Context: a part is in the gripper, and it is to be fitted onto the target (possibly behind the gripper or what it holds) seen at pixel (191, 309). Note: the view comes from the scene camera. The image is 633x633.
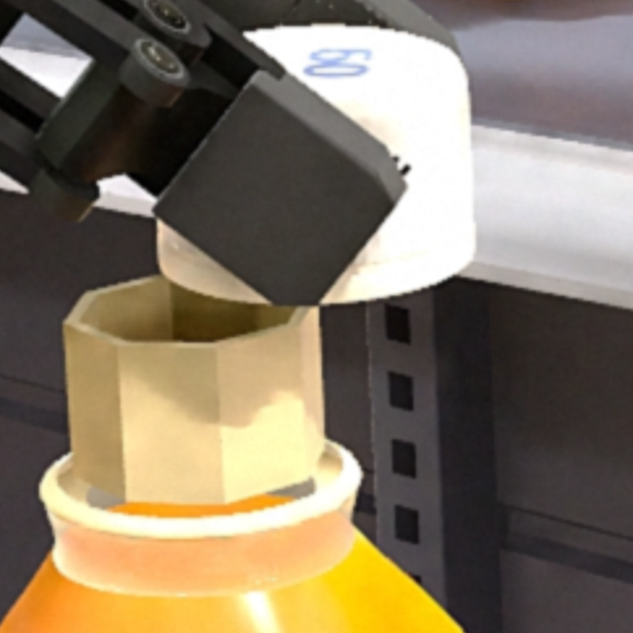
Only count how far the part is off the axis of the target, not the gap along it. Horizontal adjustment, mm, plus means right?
-13.1 mm
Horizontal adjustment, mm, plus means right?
-13.1 mm
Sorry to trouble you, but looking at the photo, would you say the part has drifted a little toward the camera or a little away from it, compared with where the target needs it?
toward
